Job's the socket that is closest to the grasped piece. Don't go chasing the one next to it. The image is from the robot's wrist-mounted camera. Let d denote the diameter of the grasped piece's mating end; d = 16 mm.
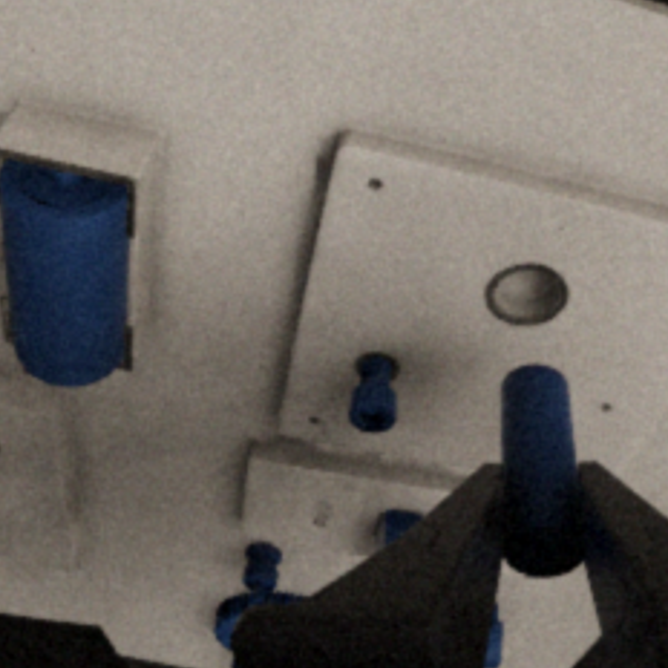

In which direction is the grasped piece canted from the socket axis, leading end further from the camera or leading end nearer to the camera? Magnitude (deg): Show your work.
If it were straight, the grasped piece would be seen about 49° from end-on
It's seen about 41° from end-on
Its rear end leans 49 - 41 = 8° nearer to the camera, so its leading end points further from the camera
Answer: further, 8°
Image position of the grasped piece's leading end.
(534, 389)
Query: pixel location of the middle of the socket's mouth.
(526, 295)
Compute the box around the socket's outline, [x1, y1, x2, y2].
[493, 270, 558, 319]
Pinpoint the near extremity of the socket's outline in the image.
(524, 270)
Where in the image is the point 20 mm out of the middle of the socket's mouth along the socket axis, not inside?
(530, 351)
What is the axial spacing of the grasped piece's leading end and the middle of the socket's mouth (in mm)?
32.5 mm
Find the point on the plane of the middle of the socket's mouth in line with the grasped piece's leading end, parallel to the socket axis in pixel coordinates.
(527, 294)
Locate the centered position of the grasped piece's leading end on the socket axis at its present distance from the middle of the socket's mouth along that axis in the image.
(533, 390)
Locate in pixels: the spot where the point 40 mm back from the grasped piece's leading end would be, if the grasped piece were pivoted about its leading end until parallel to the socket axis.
(547, 535)
